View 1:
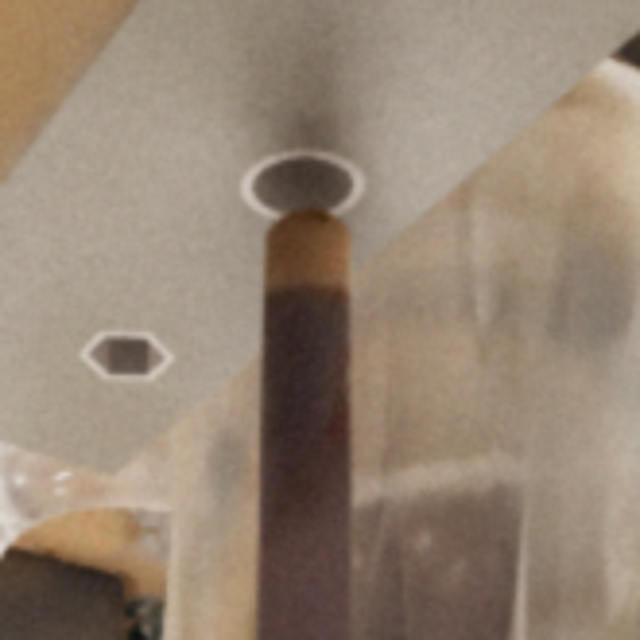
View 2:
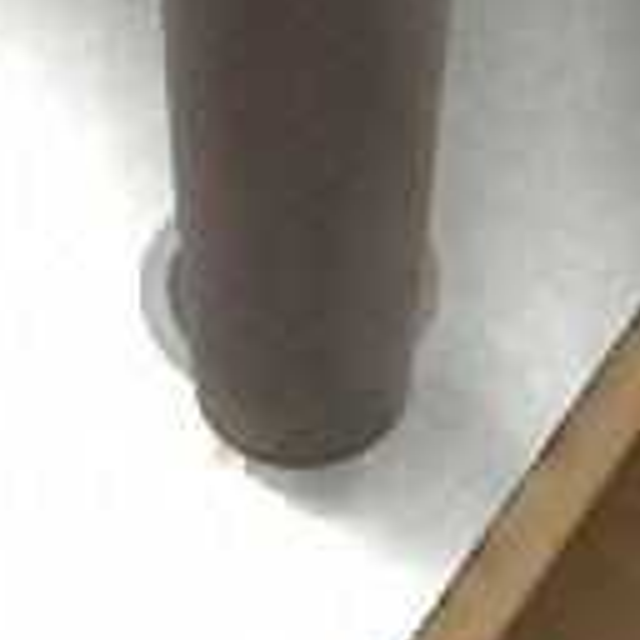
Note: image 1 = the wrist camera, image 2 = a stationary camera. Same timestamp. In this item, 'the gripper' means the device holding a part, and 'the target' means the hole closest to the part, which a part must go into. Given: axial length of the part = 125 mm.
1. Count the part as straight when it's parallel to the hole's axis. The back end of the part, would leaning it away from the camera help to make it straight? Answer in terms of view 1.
Yes
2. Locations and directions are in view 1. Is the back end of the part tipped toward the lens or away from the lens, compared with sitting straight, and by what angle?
Toward the lens, 3°
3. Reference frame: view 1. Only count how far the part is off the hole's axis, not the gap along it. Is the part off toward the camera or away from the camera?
away from the camera
